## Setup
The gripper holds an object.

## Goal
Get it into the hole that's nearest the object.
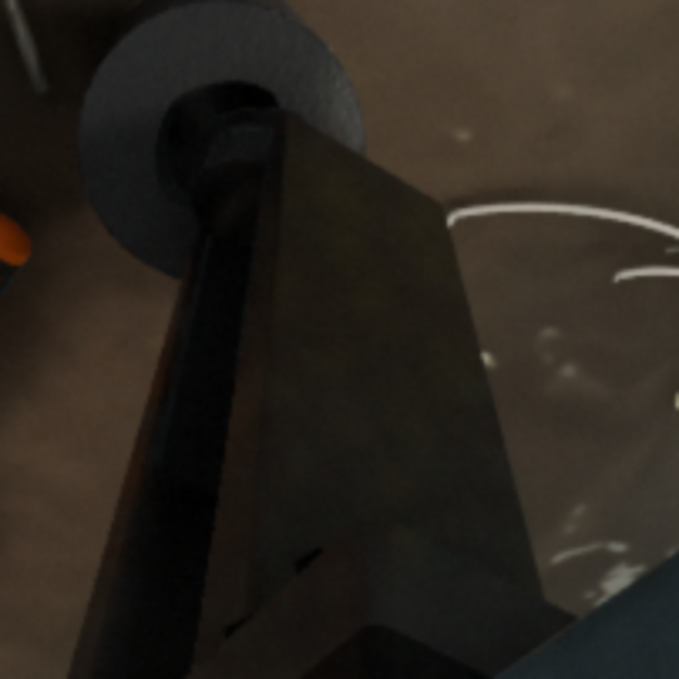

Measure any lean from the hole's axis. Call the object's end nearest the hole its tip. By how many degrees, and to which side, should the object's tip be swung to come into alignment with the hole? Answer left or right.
5 degrees, left

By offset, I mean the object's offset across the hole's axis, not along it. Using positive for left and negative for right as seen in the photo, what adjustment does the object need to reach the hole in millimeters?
+7 mm

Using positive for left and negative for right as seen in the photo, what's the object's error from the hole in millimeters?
-7 mm

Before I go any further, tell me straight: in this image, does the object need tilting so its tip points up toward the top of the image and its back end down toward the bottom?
No

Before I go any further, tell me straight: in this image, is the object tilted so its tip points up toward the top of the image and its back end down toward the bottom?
Yes

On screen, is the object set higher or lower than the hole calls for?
lower

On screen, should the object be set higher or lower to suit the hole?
higher
